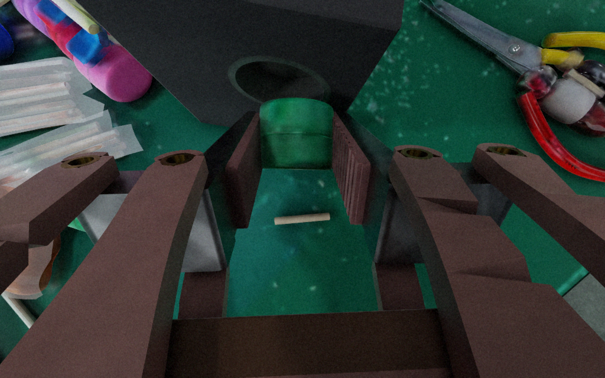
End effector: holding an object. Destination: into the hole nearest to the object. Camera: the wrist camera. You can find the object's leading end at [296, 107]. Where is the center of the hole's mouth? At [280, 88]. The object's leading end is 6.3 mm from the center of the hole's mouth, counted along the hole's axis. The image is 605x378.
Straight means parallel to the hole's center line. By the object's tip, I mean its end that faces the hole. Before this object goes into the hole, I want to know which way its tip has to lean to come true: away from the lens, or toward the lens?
Away from the lens
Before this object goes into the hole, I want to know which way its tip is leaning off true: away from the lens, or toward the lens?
Toward the lens
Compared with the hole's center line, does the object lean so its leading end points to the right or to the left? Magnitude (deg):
Left, 8 degrees
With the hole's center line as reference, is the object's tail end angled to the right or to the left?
Right
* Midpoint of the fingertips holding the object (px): [296, 133]
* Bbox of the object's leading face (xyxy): [259, 96, 333, 116]
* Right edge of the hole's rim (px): [323, 97]
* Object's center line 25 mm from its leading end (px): [295, 166]
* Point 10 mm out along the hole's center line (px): [276, 111]
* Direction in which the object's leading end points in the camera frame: [0.02, -1.00, -0.07]
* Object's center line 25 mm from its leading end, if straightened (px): [287, 164]
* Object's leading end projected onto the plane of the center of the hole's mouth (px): [299, 94]
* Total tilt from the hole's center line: 11 degrees
